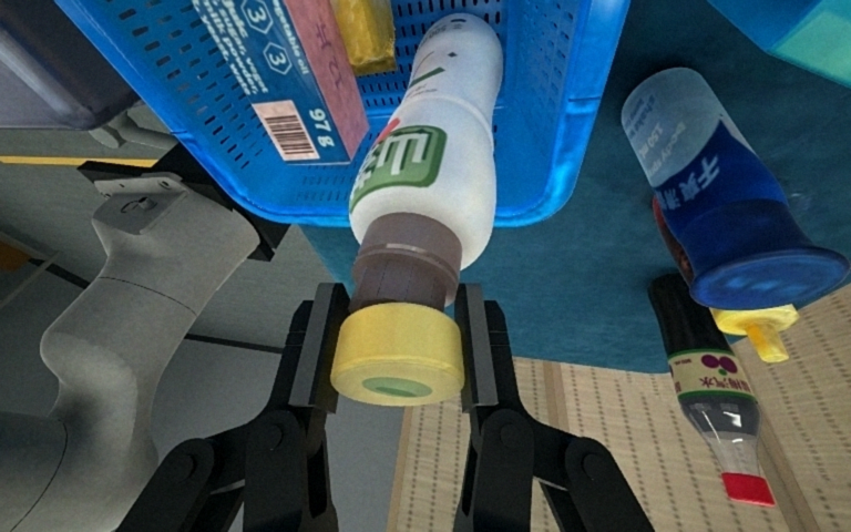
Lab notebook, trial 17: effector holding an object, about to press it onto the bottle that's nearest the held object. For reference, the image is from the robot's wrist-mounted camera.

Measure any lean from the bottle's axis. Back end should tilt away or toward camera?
away
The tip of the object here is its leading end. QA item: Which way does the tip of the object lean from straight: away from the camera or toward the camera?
The tip leans 8° away from the camera.
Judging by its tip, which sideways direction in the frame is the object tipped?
Left
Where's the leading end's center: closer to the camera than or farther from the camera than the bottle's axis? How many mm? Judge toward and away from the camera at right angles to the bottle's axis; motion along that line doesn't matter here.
closer, 3.6 mm
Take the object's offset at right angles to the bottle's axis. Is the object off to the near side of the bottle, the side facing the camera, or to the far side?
near
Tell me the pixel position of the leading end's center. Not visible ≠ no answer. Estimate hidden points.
(401, 333)
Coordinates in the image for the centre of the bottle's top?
(394, 321)
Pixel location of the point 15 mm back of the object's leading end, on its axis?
(398, 378)
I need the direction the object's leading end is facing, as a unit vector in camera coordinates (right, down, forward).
[-0.01, -0.76, 0.65]
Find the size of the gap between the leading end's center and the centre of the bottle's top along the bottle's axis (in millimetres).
5.4 mm
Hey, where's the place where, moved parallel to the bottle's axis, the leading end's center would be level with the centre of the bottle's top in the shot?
(404, 319)
